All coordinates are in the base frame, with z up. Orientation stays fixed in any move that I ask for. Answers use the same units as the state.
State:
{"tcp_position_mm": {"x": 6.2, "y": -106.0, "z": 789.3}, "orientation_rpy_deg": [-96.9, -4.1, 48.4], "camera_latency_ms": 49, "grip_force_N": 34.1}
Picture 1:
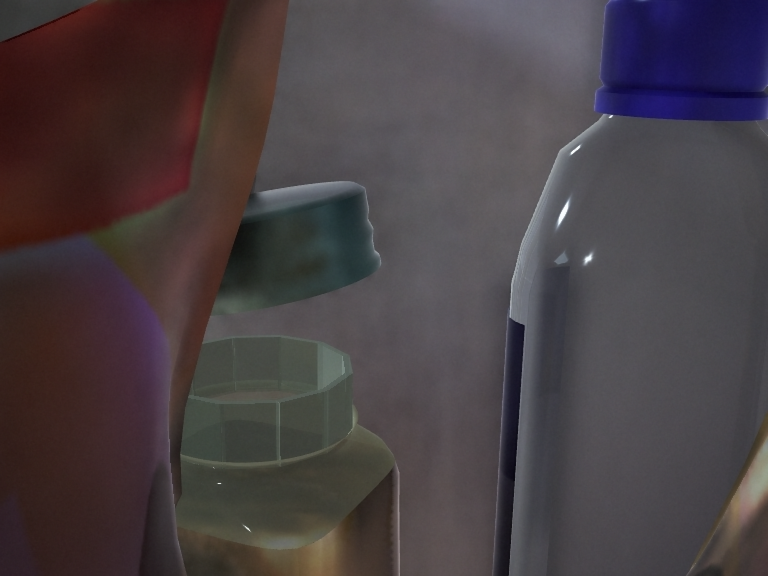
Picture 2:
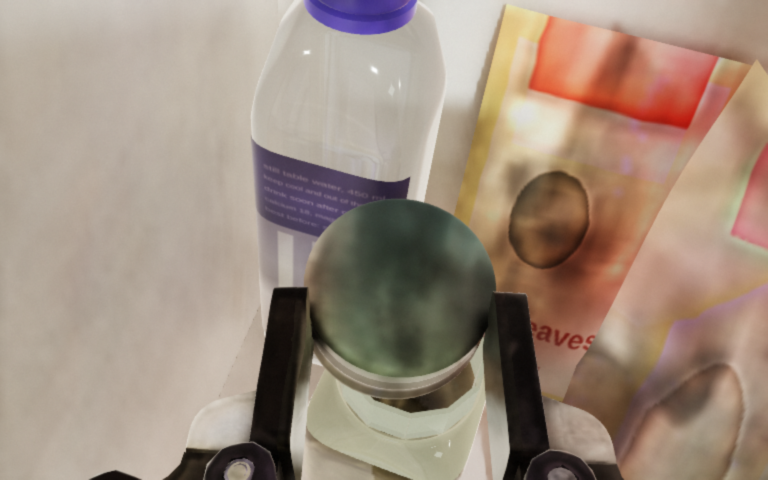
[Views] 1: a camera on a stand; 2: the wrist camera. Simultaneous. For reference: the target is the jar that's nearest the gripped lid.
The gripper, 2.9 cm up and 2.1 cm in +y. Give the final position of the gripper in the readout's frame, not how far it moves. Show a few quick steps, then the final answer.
Now at {"x": 6.2, "y": -106.0, "z": 789.3}
Move by {"x": 0.0, "y": 21.0, "z": 29.0}
x: 6.2 + 0.0 = 6.2
y: -106.0 + 21.0 = -85.0
z: 789.3 + 29.0 = 818.3
=> {"x": 6.2, "y": -85.0, "z": 818.3}
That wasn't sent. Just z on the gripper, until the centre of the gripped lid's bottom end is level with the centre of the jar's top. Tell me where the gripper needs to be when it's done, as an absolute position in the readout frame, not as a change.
{"x": 6.2, "y": -106.0, "z": 774.4}
